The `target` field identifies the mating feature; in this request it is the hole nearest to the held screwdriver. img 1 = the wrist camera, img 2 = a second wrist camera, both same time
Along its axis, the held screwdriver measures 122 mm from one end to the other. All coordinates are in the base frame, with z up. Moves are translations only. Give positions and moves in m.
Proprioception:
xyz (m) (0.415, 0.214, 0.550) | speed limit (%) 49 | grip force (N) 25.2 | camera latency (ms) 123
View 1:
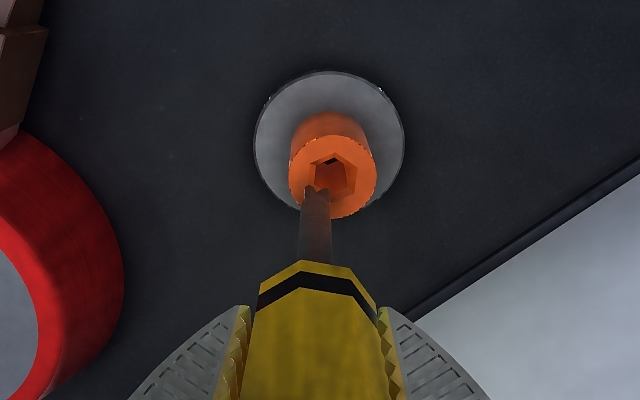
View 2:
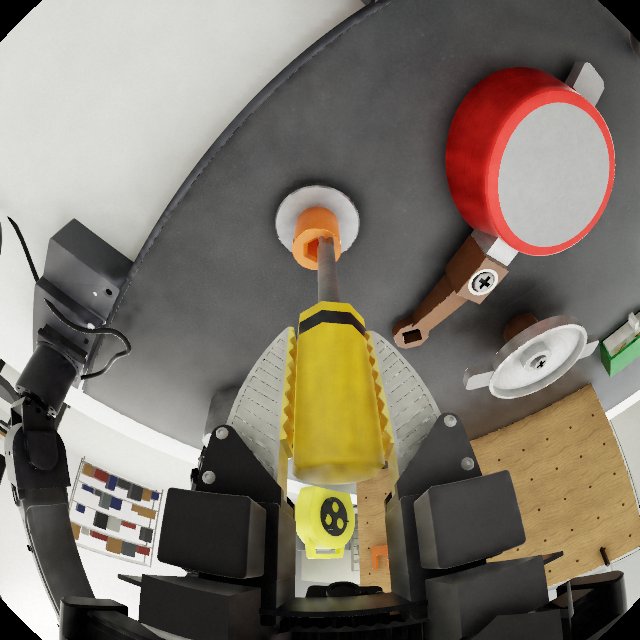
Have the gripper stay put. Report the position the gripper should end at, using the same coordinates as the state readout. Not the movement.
(0.415, 0.214, 0.550)
